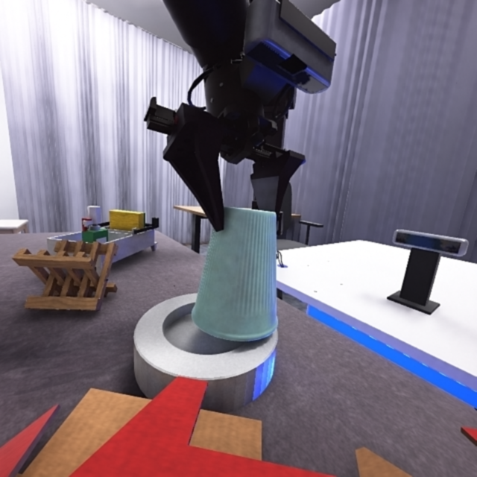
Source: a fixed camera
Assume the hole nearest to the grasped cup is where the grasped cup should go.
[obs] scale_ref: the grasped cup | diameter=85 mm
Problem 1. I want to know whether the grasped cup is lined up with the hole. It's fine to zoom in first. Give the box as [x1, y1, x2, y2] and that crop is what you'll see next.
[120, 140, 380, 400]
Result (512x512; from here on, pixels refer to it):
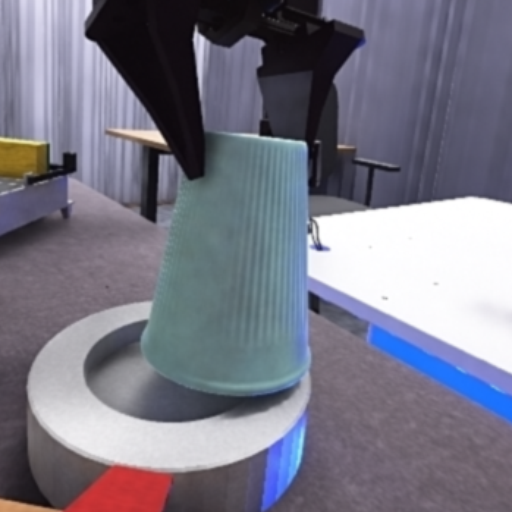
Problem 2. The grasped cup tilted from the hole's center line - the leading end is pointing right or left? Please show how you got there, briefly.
Leading end at [225, 346]
50 mm back along its center line: [236, 250]
If it were straight, that would be at [234, 252]
The difference has a component of 3.0 px right
At about 2.05 px/mm, that's 3.0 / 2.05 = 1.5 mm
Its top leans asin(1.5 / 50) = 2° that way, so its leading end points left
Final answer: Left
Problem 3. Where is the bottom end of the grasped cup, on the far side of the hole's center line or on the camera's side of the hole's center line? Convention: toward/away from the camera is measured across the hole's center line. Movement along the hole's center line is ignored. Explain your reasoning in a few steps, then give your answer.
Leading end at [225, 346], hole at [175, 359]
Gap along the axis ≈ 6.0 mm
Pushed straight in, it lands at [224, 357]
Its miss has a component of 5.0 px away from the camera
Scale that way ≈ 1.15 px/mm
Offset = 5.0 / 1.15 = 4.3 mm
Final answer: Far side
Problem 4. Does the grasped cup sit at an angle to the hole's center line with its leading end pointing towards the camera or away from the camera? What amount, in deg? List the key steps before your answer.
Leading end at [225, 346]
50 mm back along its center line: [236, 250]
If it were straight, that would be at [234, 252]
The difference has a component of 2.6 px away from the camera
At about 0.69 px/mm, that's 2.6 / 0.69 = 3.8 mm
Its top leans asin(3.8 / 50) = 4° that way, so its leading end points towards the camera
Final answer: Towards, 4°
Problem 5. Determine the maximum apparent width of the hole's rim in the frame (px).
179 px
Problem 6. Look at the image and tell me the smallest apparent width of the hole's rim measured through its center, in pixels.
105 px
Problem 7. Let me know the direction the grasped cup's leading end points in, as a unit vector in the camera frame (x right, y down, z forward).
[-0.11, 0.99, 0.12]
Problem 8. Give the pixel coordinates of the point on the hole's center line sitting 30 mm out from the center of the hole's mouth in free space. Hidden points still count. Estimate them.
[179, 303]
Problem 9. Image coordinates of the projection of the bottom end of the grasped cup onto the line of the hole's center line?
[176, 348]
